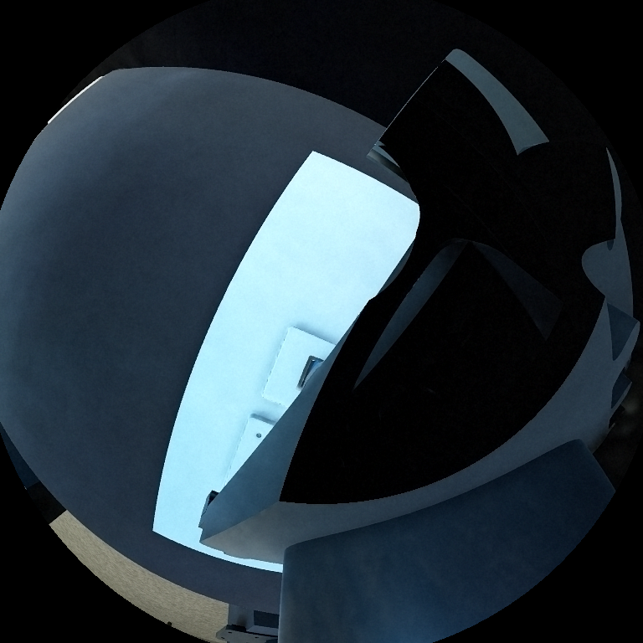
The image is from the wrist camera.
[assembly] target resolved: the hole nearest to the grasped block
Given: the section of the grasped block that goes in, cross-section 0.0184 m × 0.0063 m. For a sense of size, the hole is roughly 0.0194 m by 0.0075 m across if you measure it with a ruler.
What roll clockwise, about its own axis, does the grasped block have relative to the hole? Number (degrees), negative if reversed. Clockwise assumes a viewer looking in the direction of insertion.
+3
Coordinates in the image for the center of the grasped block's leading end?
[312, 375]
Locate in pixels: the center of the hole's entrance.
[311, 375]
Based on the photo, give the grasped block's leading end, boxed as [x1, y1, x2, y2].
[301, 361, 322, 390]
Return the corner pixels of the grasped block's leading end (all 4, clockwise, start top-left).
[314, 361], [322, 365], [310, 390], [301, 386]
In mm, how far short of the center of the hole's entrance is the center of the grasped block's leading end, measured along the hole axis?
Unclear when looking along the axis: about 0 to 4 mm. A look from the side would settle it.
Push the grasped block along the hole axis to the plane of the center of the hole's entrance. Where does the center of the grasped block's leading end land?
[311, 375]
